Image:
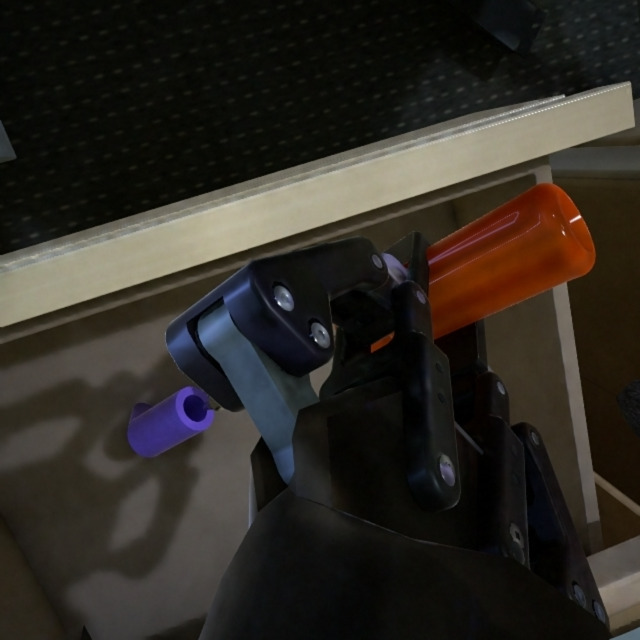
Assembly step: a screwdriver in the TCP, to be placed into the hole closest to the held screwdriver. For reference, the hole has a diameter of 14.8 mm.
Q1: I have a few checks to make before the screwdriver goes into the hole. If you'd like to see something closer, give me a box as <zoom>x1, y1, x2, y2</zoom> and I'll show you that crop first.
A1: <zoom>140, 370, 240, 470</zoom>
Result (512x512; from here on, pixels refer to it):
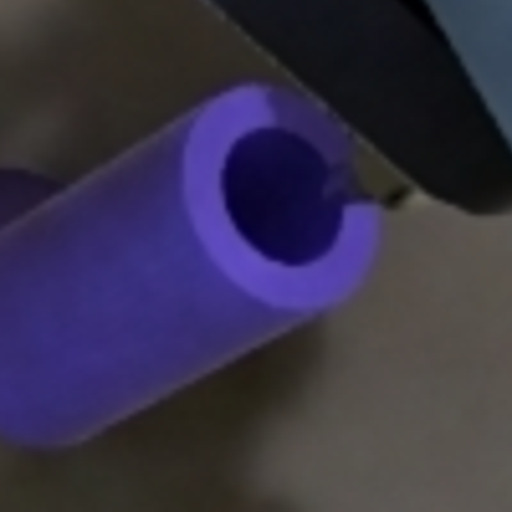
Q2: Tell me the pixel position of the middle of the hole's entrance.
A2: [283, 195]
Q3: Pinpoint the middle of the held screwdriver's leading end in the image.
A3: [326, 199]
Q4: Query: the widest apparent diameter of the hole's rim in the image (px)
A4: 146
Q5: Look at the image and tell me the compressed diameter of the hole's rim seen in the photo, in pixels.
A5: 112
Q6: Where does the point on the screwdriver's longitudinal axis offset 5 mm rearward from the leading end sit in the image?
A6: [355, 184]
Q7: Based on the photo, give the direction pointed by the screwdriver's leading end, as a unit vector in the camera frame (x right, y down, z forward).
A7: [-0.70, 0.38, 0.61]
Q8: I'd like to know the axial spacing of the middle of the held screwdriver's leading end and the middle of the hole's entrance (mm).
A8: 10.2
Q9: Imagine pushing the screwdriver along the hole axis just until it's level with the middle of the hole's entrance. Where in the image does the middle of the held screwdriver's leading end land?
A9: [263, 234]
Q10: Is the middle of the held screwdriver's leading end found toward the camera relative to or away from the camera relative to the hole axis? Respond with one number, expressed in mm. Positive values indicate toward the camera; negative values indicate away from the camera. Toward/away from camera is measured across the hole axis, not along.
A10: 4.7
